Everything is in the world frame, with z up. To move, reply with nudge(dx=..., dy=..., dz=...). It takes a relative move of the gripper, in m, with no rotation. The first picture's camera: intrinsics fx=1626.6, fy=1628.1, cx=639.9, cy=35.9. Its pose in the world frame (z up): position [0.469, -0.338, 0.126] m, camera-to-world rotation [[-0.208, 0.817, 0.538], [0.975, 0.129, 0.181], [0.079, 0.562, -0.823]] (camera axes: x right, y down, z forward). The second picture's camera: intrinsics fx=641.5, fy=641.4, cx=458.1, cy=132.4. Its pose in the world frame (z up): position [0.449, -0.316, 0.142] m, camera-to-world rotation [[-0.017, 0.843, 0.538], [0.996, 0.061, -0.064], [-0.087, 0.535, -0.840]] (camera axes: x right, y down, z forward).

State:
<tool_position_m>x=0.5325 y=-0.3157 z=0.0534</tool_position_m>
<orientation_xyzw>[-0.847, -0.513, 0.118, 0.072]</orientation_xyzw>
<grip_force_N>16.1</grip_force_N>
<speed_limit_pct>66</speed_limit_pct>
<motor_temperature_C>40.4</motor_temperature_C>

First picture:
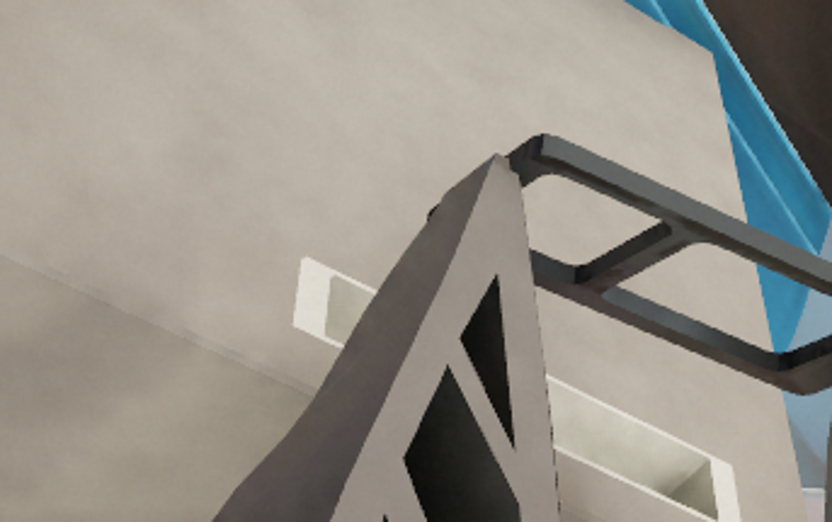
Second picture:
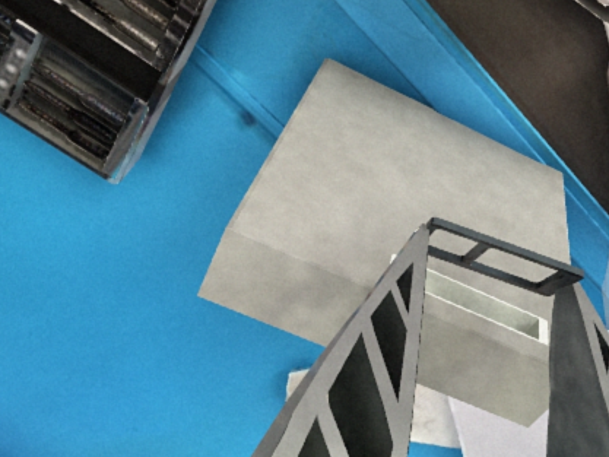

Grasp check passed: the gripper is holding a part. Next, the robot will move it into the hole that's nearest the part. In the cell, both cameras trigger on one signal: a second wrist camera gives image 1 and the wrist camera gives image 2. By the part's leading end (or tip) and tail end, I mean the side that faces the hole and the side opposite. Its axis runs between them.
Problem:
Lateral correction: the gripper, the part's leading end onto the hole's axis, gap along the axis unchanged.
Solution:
nudge(dx=0.0030, dy=0.0060, dz=-0.0103)

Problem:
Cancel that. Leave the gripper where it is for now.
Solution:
nudge(dx=0.0000, dy=0.0000, dz=0.0000)

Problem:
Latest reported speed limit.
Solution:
66%
